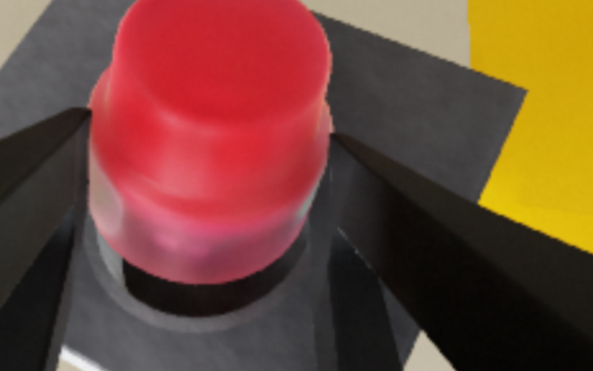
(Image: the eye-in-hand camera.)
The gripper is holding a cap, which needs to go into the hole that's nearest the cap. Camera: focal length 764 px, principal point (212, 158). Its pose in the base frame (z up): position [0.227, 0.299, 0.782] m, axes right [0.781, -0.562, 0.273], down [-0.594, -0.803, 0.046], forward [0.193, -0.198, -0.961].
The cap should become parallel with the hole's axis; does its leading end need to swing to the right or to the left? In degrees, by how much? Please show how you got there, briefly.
Leading end at (199, 183)
30 mm back along its center line: (224, 36)
If it were straight, that would be at (164, 76)
The difference has a component of 70.7 px to the right
At about 8.37 px/mm, that's 70.7 / 8.37 = 8.4 mm
Its tail end leans asin(8.4 / 30) = 16° that way, so its leading end points to the left
Final answer: Right, 16 deg
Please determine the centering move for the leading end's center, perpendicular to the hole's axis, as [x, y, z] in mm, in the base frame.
[-0.6, -0.3, 0.2]
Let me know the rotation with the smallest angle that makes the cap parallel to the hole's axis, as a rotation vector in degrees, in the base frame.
[1, -14, 11]
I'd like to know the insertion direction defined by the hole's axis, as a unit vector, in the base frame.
[0.00, -0.60, -0.80]
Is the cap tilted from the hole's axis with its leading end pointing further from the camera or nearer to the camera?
Nearer
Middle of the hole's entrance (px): (203, 206)
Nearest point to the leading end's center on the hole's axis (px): (197, 187)
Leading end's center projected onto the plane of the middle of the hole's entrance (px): (205, 203)
